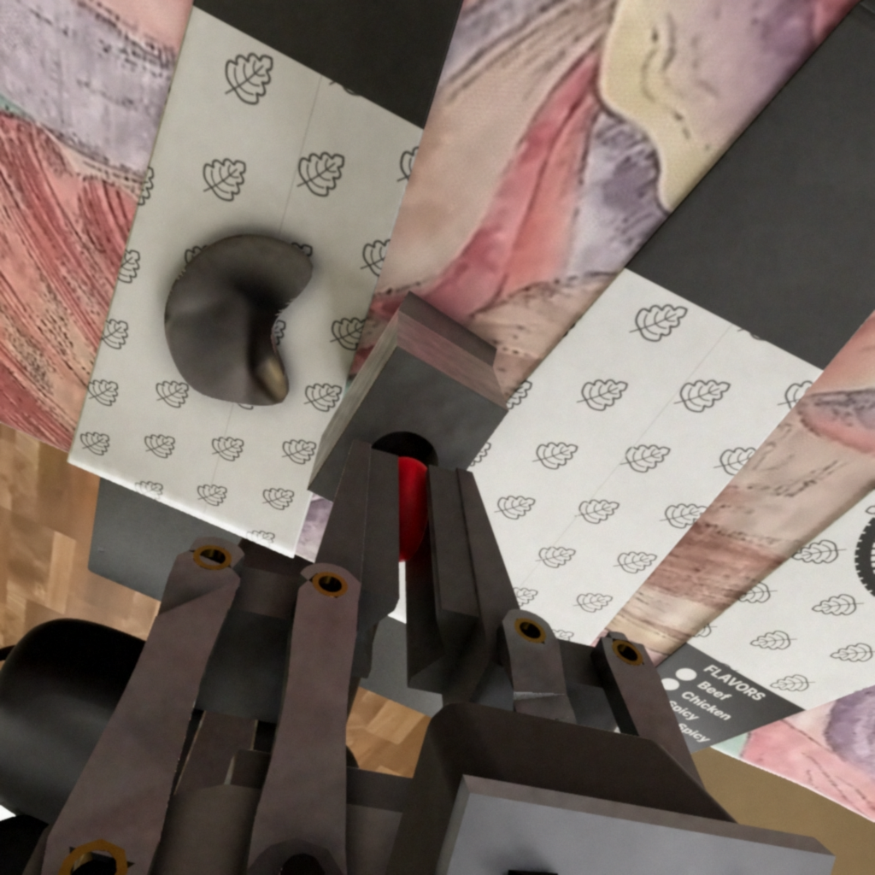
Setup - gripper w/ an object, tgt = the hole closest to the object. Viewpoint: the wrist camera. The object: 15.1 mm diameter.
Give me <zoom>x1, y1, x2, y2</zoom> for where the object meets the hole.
<zoom>280, 370, 520, 610</zoom>
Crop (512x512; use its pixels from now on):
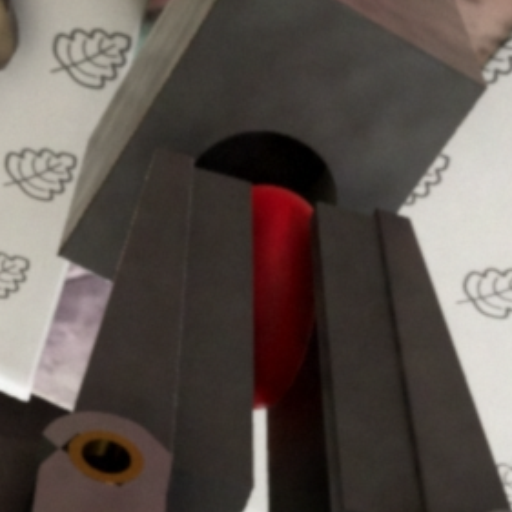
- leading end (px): (262, 233)
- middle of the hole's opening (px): (260, 201)
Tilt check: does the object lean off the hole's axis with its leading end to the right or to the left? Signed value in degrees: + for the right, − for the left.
1
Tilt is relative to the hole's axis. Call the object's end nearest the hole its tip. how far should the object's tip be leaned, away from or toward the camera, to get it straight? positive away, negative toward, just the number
+7°
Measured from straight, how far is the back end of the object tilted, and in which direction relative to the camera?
7°, away from the camera
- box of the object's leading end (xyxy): [204, 184, 321, 280]
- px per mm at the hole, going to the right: 7.4
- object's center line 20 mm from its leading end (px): (259, 331)
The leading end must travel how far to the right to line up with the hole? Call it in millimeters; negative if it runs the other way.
0
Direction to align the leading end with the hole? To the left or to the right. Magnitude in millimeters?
0 mm
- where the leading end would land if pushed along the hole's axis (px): (263, 197)
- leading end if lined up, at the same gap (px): (259, 236)
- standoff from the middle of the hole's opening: 10 mm
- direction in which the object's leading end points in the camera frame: [-0.02, -0.52, 0.85]
